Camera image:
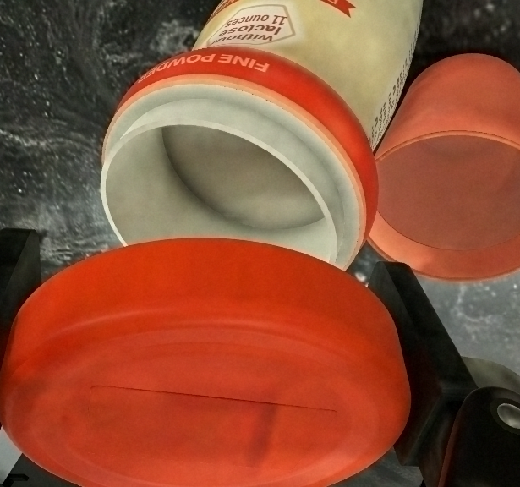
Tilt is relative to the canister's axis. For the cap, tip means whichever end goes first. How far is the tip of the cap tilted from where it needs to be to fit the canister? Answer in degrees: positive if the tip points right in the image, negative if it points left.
-20.2°
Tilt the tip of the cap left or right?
Right
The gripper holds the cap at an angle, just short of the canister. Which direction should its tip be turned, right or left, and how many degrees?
Right, 20.2 degrees
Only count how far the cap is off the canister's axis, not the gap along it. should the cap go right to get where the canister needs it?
no
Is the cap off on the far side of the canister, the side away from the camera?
No
